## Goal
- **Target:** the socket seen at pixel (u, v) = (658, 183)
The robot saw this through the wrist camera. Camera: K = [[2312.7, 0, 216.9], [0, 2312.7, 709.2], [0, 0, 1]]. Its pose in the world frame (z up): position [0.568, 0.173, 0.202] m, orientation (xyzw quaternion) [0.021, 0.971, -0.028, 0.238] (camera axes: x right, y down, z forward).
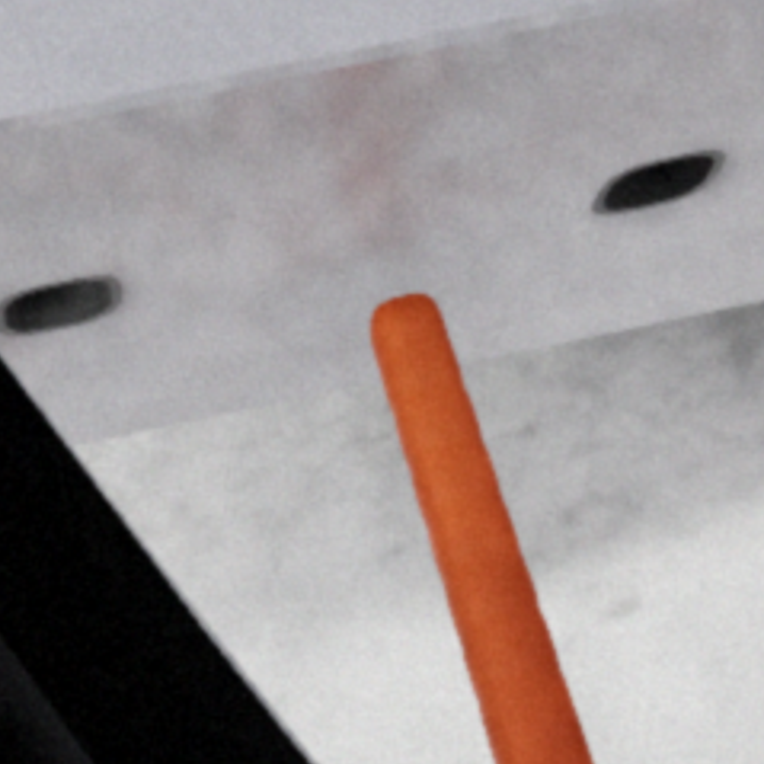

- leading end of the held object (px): (399, 307)
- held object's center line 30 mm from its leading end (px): (531, 725)
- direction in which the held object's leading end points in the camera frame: [-0.25, -0.92, 0.29]
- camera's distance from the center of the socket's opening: 16.2 cm
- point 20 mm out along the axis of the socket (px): (737, 464)
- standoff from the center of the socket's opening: 4.4 mm
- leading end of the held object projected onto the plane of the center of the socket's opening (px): (383, 245)
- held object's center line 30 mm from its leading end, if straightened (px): (511, 741)
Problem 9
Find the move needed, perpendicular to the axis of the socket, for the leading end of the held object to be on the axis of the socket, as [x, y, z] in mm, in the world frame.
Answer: [-16.3, -3.8, -8.9]
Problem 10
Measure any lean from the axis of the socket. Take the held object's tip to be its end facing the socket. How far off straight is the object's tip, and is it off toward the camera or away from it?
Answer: 7°, away from the camera
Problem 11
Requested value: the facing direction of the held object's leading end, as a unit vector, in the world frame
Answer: [0.31, -0.95, -0.10]
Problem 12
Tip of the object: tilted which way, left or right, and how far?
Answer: 3° to the left
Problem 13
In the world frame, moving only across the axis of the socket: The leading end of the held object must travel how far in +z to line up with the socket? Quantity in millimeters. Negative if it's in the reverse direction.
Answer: -8.9
